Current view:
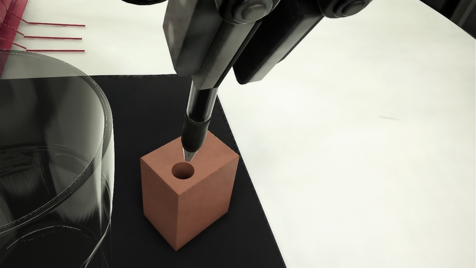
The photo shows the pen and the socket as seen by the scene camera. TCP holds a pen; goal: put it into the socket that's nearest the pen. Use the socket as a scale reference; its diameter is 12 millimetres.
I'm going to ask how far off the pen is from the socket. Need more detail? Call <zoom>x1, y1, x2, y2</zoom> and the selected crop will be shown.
<zoom>120, 80, 250, 210</zoom>
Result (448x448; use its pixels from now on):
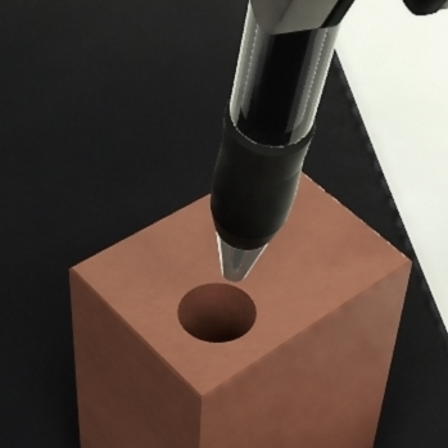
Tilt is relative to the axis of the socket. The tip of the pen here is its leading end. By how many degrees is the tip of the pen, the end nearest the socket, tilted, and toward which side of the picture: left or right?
4.4° to the left
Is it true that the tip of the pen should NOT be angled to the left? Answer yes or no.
yes
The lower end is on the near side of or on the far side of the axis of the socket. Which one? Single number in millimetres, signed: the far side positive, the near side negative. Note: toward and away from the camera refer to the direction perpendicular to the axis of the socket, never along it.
-4.9
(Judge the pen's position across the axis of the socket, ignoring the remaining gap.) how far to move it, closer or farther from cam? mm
farther, 4.9 mm
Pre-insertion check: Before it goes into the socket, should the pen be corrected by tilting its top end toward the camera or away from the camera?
Its top end should be tilted 14.3° away from the camera.
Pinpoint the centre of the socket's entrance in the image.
[217, 312]
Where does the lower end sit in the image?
[233, 272]
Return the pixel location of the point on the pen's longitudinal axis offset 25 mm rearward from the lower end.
[256, 179]
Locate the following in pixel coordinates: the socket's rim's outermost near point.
[215, 342]
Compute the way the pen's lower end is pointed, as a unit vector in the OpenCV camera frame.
[-0.23, 0.53, 0.82]
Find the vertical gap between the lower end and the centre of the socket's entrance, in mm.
14.6
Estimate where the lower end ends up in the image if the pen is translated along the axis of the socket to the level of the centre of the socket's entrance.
[229, 337]
